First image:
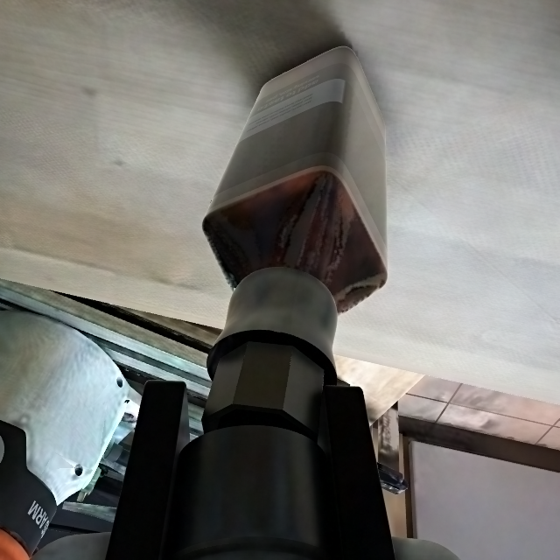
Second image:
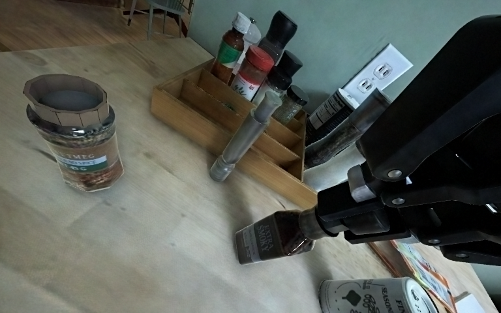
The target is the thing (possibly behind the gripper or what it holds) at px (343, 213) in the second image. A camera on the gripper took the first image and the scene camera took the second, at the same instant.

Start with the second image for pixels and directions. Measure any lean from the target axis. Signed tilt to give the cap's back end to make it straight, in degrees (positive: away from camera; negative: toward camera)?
-8°
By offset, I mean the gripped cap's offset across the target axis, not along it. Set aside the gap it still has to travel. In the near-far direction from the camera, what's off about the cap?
It's too near the camera.
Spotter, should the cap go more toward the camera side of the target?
No
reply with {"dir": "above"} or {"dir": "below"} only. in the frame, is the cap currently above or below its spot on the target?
{"dir": "below"}
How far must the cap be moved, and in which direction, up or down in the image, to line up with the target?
2 mm up
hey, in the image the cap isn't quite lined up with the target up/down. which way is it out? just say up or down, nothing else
down
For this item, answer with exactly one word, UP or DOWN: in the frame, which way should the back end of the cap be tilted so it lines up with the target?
UP
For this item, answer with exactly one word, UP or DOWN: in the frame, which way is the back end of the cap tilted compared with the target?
DOWN
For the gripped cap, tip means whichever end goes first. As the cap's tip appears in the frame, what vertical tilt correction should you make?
Tip tilted down
